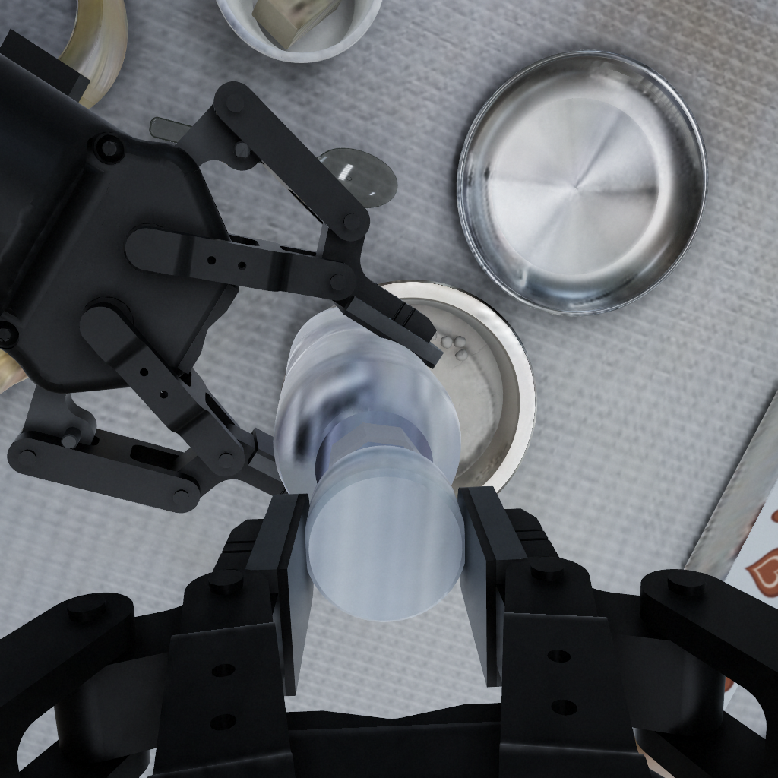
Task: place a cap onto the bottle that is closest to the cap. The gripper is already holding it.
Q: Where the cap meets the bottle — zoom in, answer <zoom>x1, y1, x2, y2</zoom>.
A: <zoom>220, 410, 490, 680</zoom>
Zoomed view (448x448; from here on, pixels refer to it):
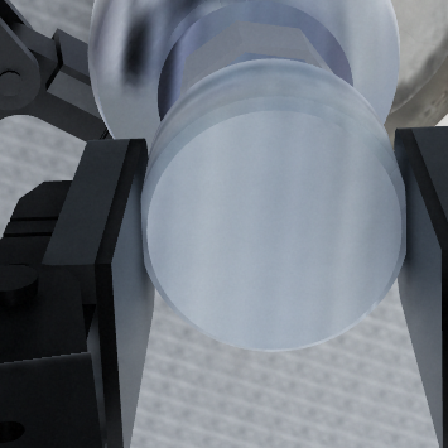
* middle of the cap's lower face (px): (271, 178)
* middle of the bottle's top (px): (263, 124)
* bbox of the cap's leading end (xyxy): [147, 59, 394, 292]
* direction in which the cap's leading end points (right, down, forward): [-0.03, -0.21, 0.98]
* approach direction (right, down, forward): [-0.09, -0.21, 0.97]
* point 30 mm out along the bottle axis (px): (281, 201)
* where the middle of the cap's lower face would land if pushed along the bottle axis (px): (254, 104)
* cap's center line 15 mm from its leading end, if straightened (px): (282, 226)
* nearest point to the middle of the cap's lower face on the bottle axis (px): (281, 201)
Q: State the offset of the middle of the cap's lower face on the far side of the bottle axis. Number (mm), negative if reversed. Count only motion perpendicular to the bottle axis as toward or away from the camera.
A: -3.4
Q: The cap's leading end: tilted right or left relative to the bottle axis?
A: right
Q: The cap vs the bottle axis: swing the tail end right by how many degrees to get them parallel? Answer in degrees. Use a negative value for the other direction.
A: 3.5
